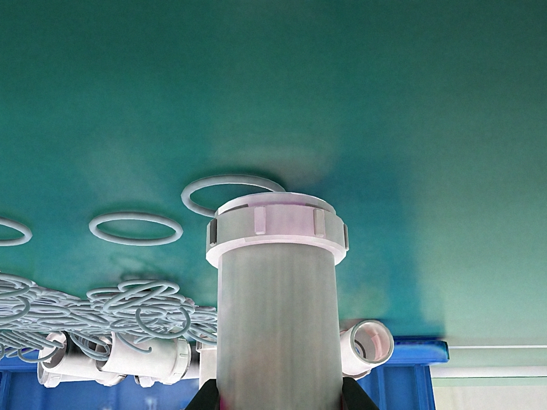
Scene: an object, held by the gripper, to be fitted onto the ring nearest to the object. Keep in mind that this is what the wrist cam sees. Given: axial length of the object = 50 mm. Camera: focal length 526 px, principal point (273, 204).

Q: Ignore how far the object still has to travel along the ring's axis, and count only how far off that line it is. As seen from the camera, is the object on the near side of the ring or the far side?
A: near

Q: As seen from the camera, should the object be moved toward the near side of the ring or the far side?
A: far

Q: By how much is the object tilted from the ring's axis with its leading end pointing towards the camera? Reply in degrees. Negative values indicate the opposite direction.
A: -1

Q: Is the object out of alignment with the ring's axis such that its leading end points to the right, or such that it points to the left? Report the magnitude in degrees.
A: left, 1°

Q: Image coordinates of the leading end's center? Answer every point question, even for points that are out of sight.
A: (275, 214)

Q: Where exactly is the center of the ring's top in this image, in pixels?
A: (234, 202)

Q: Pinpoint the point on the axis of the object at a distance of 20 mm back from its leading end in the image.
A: (277, 304)

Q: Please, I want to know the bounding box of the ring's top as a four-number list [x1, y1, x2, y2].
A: [181, 180, 287, 220]

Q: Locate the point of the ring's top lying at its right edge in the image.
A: (288, 202)

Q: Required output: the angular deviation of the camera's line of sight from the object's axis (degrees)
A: 69°

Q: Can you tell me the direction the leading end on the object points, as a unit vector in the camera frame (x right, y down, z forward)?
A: [-0.02, -0.93, 0.37]

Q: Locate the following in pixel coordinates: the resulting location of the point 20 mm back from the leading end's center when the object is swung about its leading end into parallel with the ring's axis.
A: (276, 304)

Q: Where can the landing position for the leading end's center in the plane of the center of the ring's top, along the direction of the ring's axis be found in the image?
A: (274, 197)
